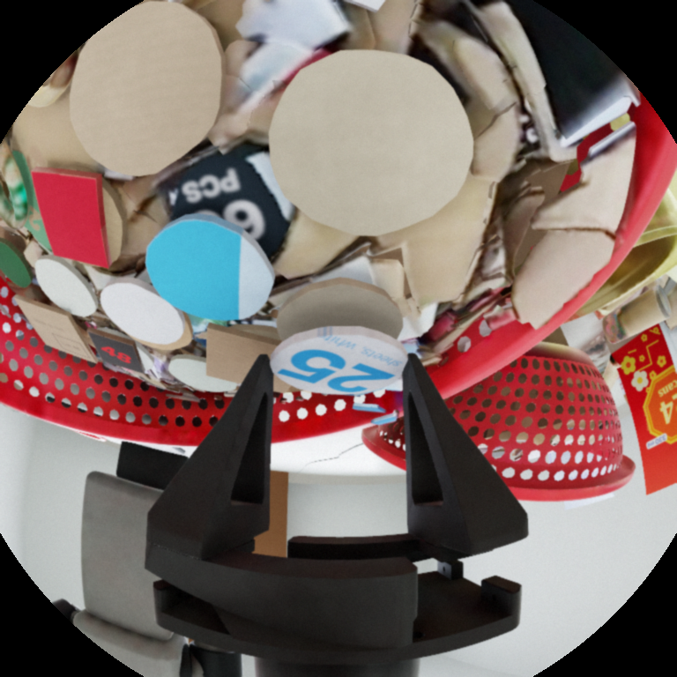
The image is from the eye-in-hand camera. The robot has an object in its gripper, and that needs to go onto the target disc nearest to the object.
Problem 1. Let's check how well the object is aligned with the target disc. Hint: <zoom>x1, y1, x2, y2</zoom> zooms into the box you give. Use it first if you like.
<zoom>240, 200, 490, 450</zoom>
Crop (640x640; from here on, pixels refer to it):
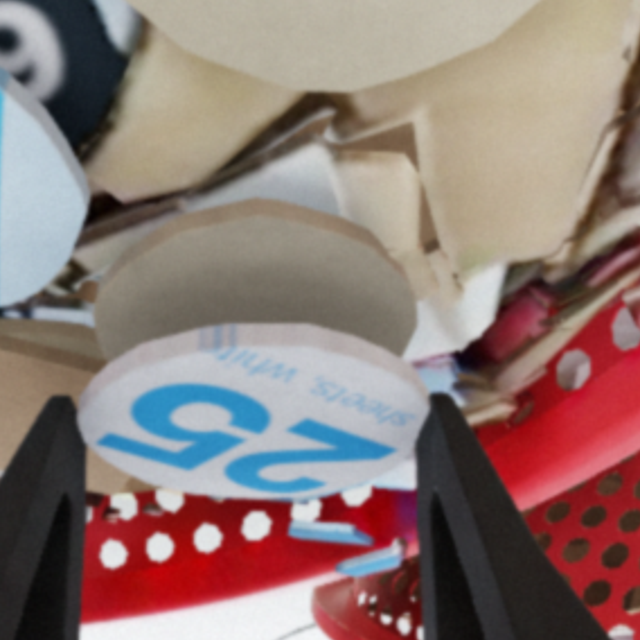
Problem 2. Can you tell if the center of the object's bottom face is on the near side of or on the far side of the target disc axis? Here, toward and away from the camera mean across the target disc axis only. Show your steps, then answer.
Leading end at (253, 419), target disc at (254, 335)
Gap along the axis ≈ 12.6 mm
Pushed straight on, it lands at (253, 357)
Its miss has a component of 21.7 px to the far side
Scale that way ≈ 3.22 px/mm
Offset = 21.7 / 3.22 = 6.7 mm
Final answer: far side
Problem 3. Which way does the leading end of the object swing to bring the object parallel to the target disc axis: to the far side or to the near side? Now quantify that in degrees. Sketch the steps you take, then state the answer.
If it were straight, the object would be seen about 62° from end-on
It's seen about 63° from end-on
Its rear end leans 63 - 62 = 1° to the far side, so its leading end points to the near side
Final answer: 1° to the far side
